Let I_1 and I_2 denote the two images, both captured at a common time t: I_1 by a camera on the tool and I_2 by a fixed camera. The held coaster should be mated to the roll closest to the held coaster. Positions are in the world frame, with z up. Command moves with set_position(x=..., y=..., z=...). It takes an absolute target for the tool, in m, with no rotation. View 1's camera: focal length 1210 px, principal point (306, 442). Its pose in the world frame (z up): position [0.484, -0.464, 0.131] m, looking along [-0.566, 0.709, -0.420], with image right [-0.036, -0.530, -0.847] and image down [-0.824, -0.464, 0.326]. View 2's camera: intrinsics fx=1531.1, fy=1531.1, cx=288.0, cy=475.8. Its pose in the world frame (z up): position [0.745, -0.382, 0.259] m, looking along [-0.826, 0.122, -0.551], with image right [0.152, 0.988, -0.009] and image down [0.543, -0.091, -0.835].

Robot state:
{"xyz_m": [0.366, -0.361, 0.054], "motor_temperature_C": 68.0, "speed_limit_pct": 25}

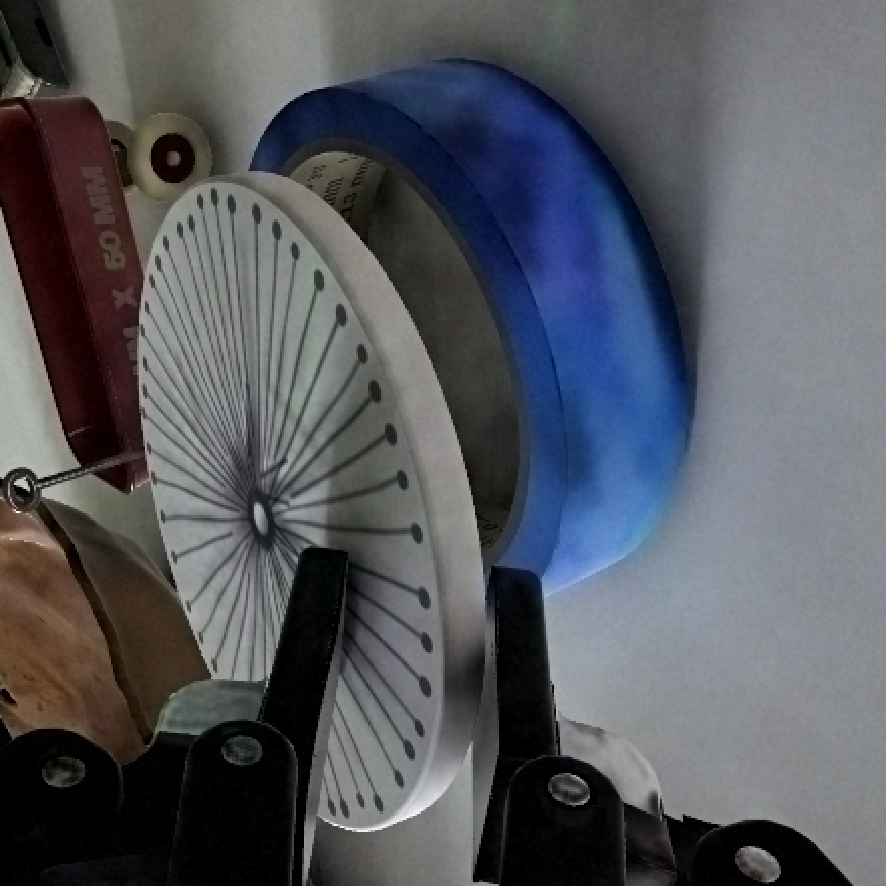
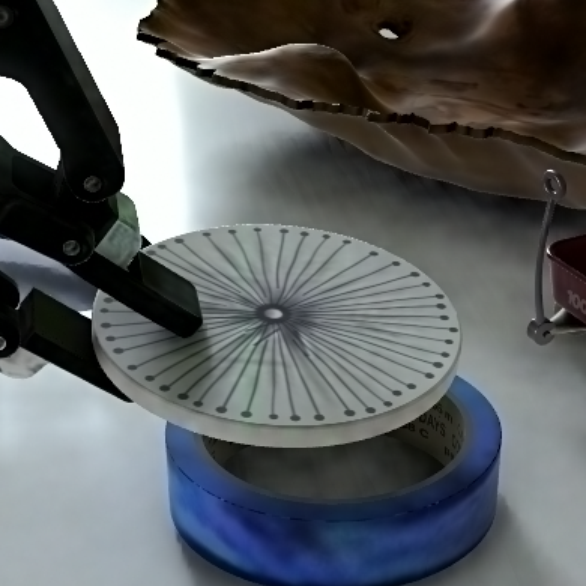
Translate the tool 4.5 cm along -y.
set_position(x=0.366, y=-0.406, z=0.054)
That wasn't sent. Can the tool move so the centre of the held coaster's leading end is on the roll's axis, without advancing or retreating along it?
set_position(x=0.374, y=-0.346, z=0.054)
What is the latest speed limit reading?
25%
